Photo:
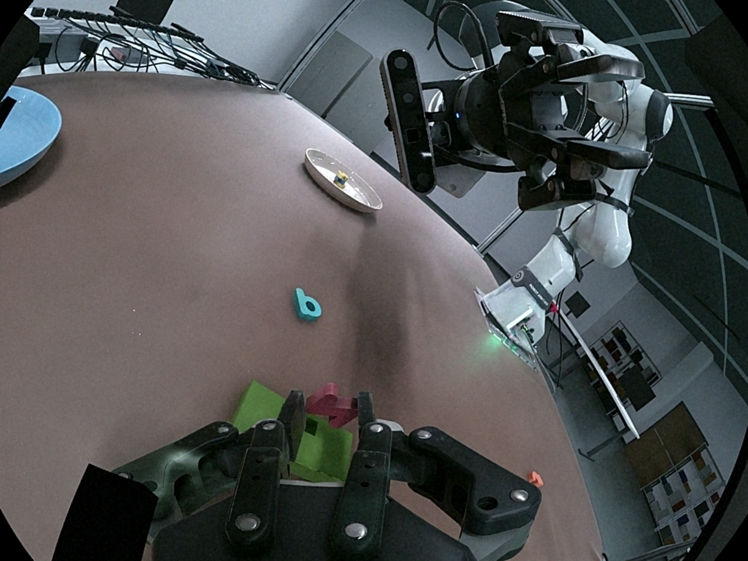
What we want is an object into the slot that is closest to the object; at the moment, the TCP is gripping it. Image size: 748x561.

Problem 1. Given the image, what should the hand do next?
Tilt the object's back end 10 deg toward the camera, pivoting on its leading end. Turn it 3 deg clockwise, as seen from its back end. Shift the object 5.3 mm up in the image and 4.6 mm away from the camera. Then push it straight in.
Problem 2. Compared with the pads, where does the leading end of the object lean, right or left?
left
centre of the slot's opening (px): (298, 420)
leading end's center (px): (320, 415)
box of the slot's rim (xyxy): [278, 403, 318, 436]
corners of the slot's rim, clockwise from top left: (282, 403), (318, 422), (315, 436), (278, 417)
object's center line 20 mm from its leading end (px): (343, 399)
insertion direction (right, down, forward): [-0.63, 0.65, 0.42]
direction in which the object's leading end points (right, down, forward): [-0.71, 0.65, 0.27]
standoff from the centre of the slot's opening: 24.8 mm
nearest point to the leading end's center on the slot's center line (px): (319, 404)
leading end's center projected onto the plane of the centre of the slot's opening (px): (299, 430)
